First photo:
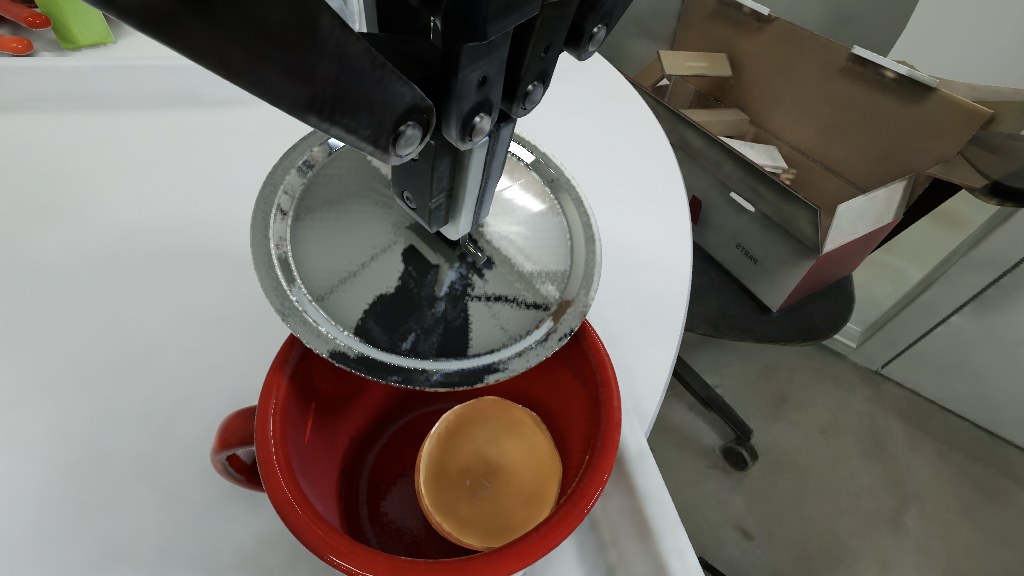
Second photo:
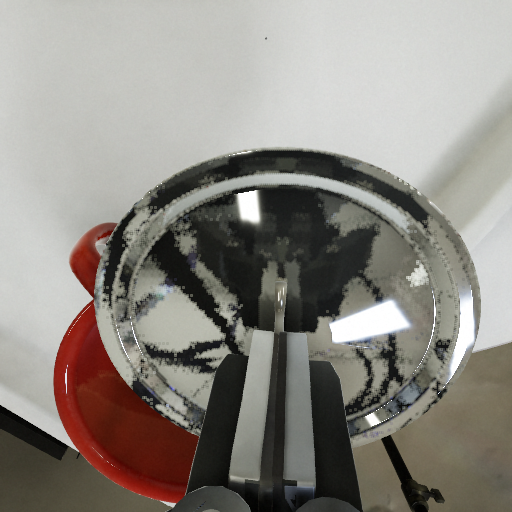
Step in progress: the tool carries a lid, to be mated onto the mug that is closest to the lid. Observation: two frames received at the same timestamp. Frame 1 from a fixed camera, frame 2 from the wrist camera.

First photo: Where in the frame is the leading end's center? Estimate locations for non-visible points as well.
(440, 231)
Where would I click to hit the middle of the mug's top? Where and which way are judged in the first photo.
(448, 380)
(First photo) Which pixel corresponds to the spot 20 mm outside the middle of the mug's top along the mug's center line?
(446, 336)
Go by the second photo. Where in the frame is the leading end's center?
(278, 330)
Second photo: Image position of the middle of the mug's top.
(187, 400)
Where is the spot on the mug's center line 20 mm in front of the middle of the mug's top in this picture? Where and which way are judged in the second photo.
(172, 447)
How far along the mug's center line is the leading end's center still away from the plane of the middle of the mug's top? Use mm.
12.3 mm
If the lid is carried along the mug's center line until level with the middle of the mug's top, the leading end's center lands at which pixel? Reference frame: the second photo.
(276, 312)
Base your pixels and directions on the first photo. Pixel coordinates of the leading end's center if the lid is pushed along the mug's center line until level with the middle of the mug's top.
(441, 259)
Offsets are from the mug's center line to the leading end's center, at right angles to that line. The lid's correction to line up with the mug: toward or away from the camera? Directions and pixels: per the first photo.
Toward
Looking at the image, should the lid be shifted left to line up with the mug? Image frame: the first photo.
No
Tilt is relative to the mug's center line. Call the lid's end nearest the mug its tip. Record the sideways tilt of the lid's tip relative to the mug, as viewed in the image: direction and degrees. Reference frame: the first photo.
Left, 6°
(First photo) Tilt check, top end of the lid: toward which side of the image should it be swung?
Left
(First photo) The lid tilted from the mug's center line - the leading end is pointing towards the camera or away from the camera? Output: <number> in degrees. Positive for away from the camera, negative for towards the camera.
12
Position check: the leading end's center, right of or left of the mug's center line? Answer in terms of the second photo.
right
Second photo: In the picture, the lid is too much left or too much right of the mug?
Too much right
